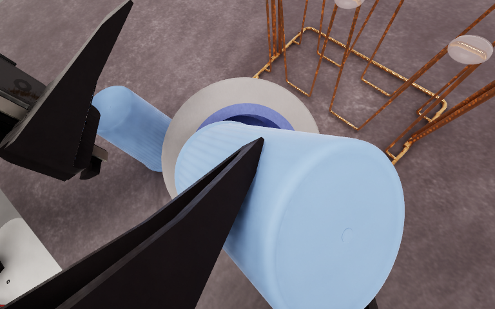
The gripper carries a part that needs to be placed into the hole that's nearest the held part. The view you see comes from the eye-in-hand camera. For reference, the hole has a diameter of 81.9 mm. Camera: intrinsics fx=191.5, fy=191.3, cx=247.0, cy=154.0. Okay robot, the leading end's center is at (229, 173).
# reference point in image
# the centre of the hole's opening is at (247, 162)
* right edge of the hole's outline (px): (292, 161)
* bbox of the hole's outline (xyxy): [198, 114, 292, 207]
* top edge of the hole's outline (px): (247, 114)
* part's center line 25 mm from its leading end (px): (241, 179)
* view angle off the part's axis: 21 deg
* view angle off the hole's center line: 15 deg
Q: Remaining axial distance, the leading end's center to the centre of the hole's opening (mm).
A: Can't tell exactly at this size: probably 1 to 19 mm. A closer look would help.
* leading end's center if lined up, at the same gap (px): (250, 166)
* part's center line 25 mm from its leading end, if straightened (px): (232, 183)
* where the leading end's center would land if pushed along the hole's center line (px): (228, 168)
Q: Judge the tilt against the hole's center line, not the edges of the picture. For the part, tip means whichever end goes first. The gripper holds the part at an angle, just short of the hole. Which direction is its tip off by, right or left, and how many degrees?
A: Left, 15 degrees
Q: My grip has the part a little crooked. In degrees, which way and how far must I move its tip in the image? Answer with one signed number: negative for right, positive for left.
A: -15°
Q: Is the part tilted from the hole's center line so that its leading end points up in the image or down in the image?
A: down
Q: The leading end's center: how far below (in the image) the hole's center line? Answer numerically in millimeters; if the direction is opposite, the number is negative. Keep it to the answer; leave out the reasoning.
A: 4
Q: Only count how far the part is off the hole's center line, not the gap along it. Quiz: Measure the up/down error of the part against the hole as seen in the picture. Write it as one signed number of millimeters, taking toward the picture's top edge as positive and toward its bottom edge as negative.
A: -4 mm
